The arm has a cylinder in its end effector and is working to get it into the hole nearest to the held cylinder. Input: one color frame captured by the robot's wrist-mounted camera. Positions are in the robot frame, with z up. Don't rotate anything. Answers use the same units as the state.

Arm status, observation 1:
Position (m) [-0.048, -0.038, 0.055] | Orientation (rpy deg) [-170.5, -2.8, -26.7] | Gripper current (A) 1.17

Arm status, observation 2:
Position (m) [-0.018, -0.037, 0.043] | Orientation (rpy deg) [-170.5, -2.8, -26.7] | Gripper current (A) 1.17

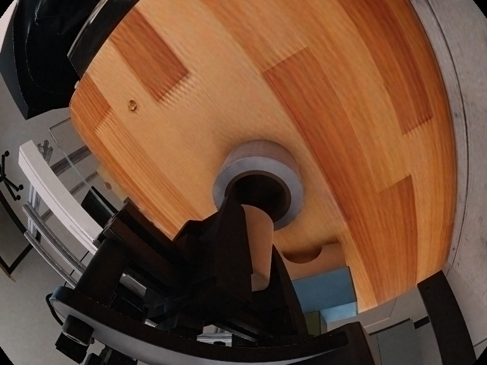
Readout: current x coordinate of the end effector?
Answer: -0.018 m

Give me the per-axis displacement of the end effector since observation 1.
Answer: [0.030, 0.001, -0.012]

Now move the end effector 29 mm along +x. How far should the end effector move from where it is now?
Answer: [0.029, 0.000, 0.000]

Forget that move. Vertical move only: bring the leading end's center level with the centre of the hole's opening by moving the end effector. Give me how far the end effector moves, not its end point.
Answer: [0.000, 0.000, -0.012]
